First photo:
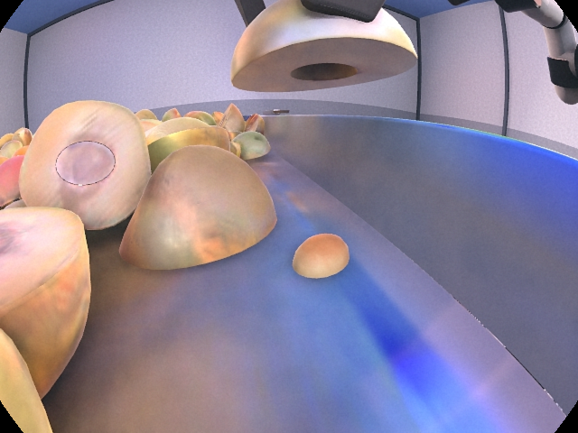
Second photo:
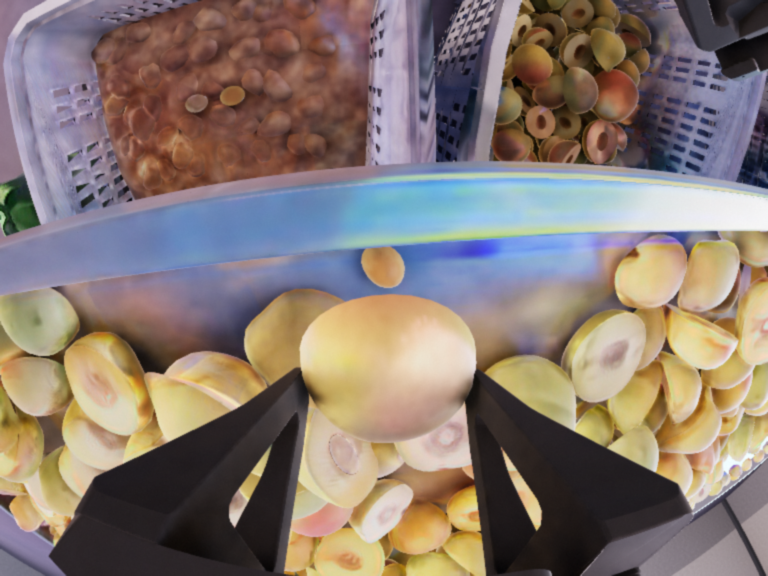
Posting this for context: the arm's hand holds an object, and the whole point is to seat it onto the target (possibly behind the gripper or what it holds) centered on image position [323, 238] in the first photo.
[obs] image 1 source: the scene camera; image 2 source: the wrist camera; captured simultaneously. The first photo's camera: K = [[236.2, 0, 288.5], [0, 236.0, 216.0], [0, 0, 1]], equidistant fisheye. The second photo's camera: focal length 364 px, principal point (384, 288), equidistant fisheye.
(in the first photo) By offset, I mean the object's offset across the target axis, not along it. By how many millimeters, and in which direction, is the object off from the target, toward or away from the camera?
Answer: 5.0 mm away from the camera
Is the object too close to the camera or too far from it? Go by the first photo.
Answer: Too far
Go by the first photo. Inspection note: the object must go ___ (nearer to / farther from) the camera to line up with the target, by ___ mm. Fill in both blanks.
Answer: Nearer to, 5.0 mm
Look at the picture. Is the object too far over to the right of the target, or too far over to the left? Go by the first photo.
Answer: left
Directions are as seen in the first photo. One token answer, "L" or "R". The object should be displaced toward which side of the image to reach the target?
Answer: R
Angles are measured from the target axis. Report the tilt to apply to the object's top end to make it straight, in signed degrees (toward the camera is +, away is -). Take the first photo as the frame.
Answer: +4°
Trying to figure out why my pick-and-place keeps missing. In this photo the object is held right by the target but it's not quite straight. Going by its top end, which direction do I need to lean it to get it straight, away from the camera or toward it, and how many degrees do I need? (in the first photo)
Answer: Toward the camera, 4°
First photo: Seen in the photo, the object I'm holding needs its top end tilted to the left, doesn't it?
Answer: No
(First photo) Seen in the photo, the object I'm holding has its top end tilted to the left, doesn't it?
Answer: Yes
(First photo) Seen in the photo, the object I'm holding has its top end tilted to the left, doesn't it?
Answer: Yes
